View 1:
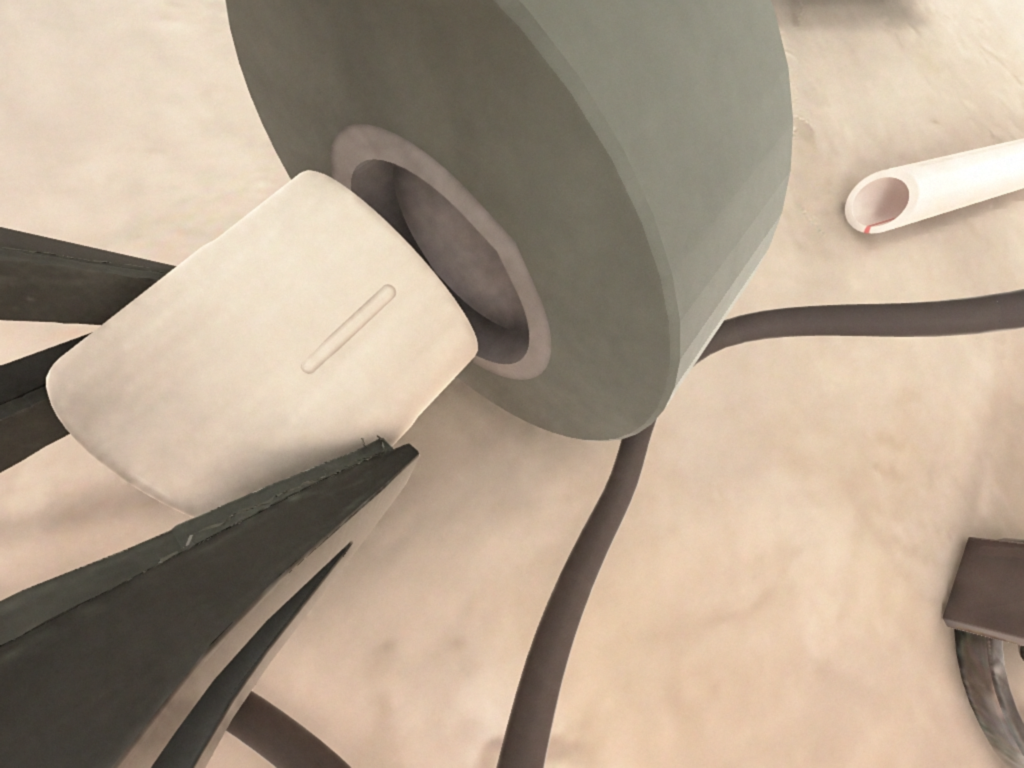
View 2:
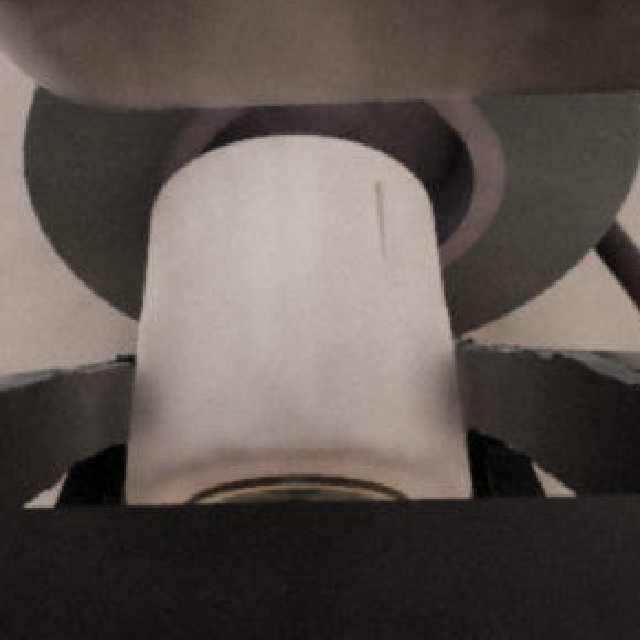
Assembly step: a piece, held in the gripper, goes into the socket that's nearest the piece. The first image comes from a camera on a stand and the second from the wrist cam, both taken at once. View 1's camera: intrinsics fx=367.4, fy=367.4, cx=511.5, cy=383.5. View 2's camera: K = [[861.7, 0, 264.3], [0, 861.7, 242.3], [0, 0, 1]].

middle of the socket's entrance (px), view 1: [438, 280]
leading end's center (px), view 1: [398, 275]
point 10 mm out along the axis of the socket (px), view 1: [400, 314]
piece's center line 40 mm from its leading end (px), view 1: [225, 436]
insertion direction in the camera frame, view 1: [0.63, -0.70, 0.34]
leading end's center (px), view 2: [291, 221]
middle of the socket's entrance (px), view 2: [330, 199]
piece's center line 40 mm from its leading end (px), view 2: [297, 486]
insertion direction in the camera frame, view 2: [-0.02, -0.75, 0.66]
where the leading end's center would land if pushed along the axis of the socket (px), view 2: [290, 201]
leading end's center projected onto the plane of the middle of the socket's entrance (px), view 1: [414, 262]

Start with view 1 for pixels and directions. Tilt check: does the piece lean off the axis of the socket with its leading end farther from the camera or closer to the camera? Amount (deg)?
closer, 7 deg

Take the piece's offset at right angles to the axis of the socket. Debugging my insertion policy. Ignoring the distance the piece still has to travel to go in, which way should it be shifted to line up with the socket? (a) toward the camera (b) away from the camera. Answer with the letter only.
a

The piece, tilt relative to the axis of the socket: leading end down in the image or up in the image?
up

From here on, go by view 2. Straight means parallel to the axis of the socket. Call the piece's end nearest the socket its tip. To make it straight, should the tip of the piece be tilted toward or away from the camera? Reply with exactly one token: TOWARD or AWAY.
AWAY

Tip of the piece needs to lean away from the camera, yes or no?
Yes
